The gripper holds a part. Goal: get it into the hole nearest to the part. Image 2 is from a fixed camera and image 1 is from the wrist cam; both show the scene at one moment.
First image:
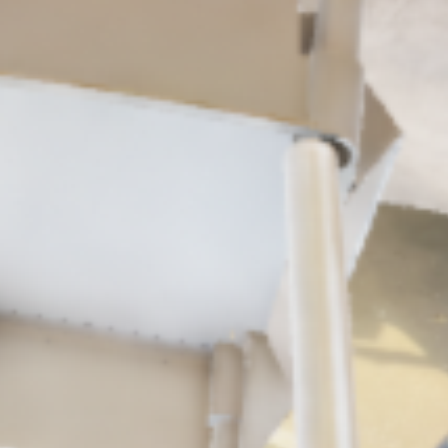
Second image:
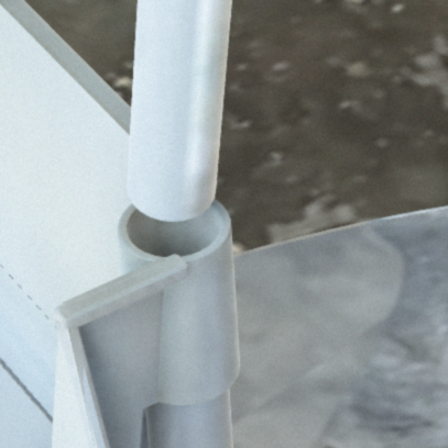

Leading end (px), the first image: (309, 156)
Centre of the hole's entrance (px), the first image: (324, 154)
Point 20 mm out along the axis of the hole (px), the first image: (317, 212)
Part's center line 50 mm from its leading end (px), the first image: (320, 314)
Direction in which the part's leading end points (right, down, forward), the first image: [0.00, -0.89, 0.46]
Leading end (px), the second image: (171, 190)
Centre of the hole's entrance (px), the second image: (174, 225)
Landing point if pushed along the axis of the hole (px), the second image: (172, 206)
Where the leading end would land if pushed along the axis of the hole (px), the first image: (311, 146)
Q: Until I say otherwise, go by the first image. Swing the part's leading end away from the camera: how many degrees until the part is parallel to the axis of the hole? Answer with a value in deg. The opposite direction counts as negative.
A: -1
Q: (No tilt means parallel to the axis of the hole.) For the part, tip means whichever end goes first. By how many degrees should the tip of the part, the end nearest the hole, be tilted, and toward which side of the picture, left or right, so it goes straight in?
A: 9° to the right
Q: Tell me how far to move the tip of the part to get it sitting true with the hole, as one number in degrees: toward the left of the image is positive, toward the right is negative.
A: -9°
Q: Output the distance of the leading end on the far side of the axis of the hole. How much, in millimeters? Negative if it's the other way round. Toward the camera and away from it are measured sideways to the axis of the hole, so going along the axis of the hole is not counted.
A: -2.6
